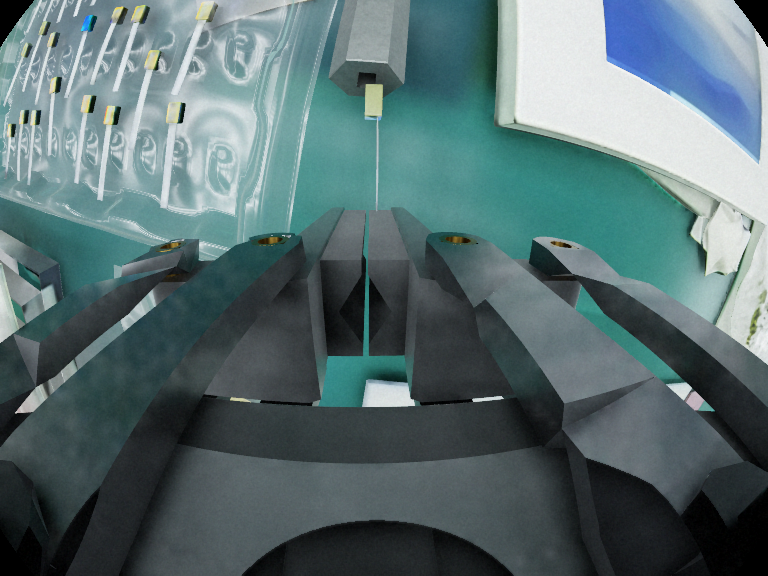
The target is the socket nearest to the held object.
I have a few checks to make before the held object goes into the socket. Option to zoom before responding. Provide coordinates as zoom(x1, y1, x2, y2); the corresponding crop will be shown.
zoom(320, 60, 440, 180)
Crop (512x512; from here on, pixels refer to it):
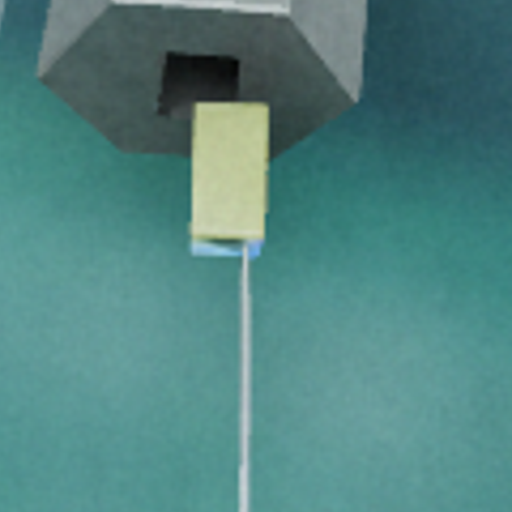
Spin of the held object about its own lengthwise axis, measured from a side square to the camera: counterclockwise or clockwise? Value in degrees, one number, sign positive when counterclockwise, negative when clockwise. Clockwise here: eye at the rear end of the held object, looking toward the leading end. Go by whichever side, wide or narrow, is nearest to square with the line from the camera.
-1
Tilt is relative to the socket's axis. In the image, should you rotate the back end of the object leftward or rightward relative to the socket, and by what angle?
Leftward, 5°
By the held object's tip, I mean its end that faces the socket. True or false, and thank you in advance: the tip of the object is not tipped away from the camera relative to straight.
True
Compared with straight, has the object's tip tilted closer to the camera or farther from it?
Closer to the camera.
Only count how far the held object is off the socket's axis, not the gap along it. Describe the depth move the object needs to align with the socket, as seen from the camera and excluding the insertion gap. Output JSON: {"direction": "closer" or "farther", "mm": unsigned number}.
{"direction": "closer", "mm": 1.4}
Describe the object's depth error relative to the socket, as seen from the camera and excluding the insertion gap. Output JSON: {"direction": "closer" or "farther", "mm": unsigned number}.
{"direction": "farther", "mm": 1.4}
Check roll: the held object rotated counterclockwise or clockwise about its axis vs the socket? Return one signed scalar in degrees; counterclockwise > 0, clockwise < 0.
-1
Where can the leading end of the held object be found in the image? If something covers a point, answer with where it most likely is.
(230, 113)
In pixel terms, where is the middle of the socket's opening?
(196, 87)
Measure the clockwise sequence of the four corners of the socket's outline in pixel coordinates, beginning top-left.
(155, 51), (240, 57), (234, 122), (156, 116)
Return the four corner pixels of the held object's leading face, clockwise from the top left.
(195, 98), (268, 100), (262, 127), (194, 126)
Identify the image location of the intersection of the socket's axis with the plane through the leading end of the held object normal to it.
(194, 100)
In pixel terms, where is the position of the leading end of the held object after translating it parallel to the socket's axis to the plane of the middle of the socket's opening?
(231, 101)
